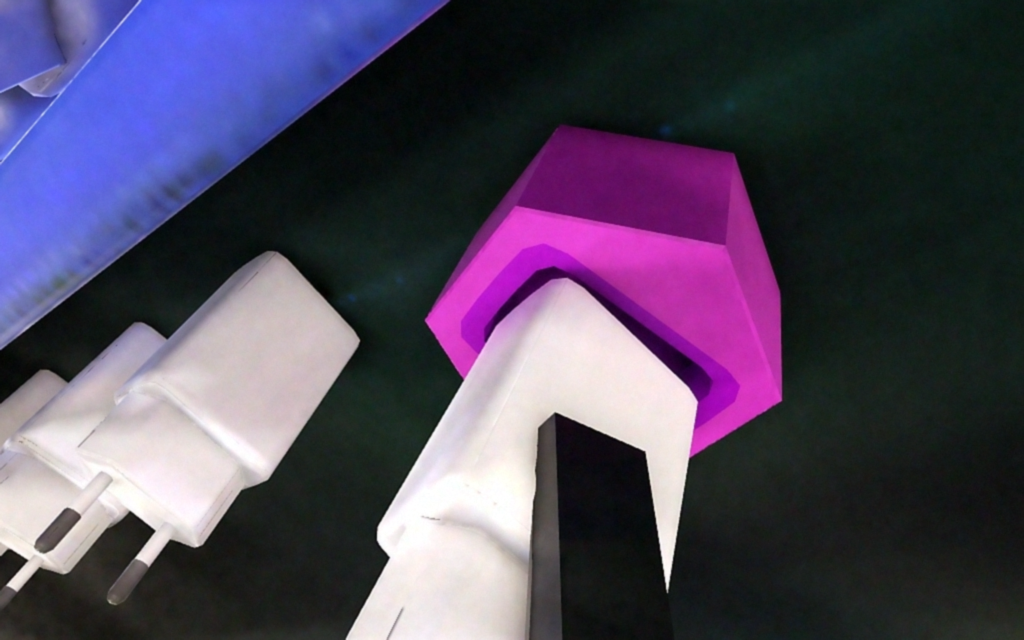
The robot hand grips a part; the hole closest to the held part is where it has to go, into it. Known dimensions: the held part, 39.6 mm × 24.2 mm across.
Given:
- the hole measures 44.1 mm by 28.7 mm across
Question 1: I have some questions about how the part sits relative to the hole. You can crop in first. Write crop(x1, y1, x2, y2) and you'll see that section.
crop(330, 60, 910, 640)
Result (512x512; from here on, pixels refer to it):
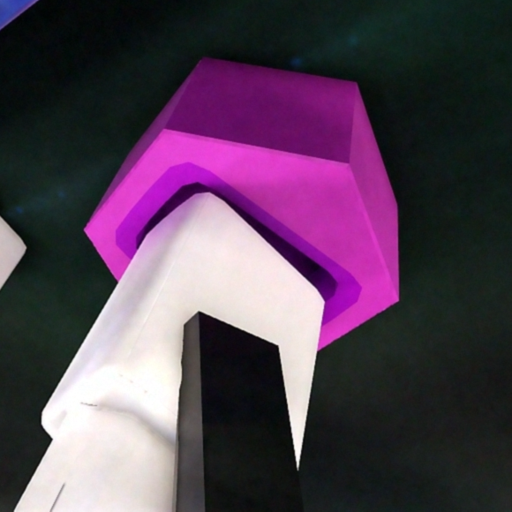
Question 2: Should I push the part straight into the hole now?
Not yet. Swing the part's rear end 2.6° right and 4.3° away from the camera, pivoting on its leading end. Turn it 6.2° counterclockwise, as seen from its rear end. Move the part 2.0 mm away from the camera. Then push it straight in.
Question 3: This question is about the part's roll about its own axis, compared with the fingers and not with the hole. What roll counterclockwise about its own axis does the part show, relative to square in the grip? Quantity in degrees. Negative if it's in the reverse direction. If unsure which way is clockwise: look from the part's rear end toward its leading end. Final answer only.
-7.6
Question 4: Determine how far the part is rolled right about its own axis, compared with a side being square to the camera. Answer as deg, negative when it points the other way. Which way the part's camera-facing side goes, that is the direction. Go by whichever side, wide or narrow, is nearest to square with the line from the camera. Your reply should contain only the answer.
28.7
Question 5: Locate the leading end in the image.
(233, 269)
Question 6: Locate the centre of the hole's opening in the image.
(233, 265)
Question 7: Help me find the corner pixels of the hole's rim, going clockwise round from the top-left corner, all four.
(191, 172), (349, 286), (268, 342), (126, 245)
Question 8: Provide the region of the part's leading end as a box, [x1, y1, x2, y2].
[138, 180, 334, 346]
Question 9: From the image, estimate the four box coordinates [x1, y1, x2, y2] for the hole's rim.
[126, 172, 349, 342]
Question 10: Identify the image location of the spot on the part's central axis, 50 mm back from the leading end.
(168, 451)
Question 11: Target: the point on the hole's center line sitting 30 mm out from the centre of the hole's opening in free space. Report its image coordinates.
(205, 364)
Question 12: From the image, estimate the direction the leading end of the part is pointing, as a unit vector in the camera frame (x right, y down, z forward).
[0.31, -0.55, 0.78]
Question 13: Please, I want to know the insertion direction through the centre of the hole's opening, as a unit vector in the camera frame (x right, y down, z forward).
[0.27, -0.61, 0.74]
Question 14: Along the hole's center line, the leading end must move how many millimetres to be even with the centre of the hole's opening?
3.6 mm
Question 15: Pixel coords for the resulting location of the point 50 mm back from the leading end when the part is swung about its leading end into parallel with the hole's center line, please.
(178, 468)
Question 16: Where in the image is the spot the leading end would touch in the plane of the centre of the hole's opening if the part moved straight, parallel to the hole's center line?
(236, 259)
